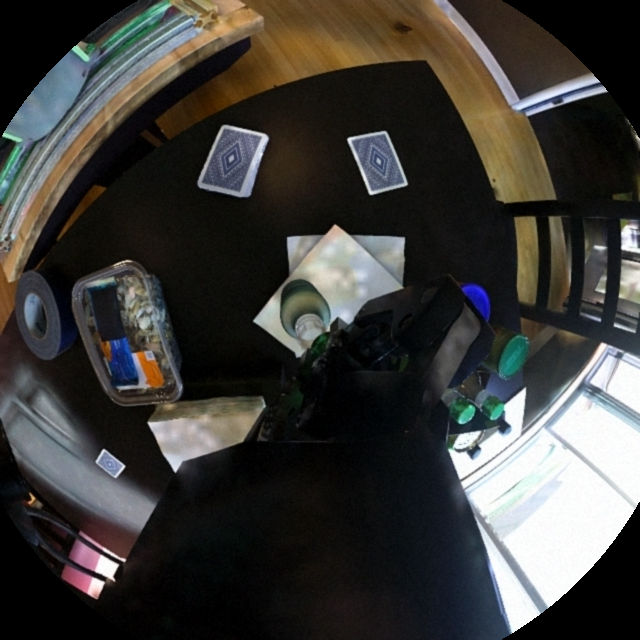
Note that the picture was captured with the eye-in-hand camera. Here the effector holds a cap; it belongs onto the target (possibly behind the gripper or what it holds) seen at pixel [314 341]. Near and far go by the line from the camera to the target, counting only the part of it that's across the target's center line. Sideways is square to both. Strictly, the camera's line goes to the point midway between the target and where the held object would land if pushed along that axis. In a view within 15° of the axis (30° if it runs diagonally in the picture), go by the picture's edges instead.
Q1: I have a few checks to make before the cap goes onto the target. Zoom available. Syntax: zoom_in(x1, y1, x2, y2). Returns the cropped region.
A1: zoom_in(270, 300, 370, 400)
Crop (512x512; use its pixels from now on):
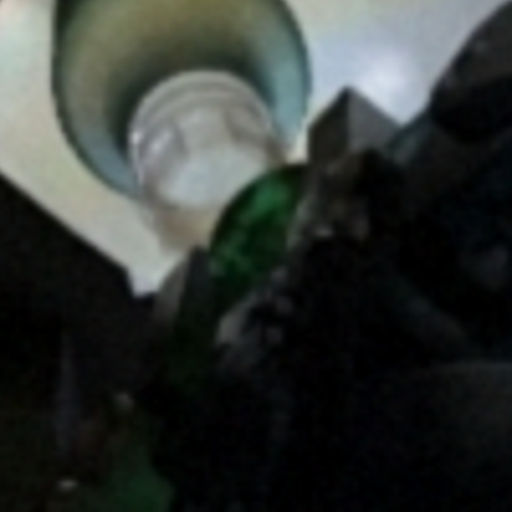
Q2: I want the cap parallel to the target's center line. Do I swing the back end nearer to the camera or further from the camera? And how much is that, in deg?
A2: nearer, 13.2°
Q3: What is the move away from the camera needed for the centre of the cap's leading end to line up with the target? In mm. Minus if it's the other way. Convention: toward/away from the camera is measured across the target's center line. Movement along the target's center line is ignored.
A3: -4
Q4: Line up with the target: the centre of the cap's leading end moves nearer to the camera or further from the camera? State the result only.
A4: nearer
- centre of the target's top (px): (227, 212)
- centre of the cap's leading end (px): (303, 241)
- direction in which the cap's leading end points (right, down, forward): [-0.23, -0.47, 0.85]
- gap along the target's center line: 9 mm
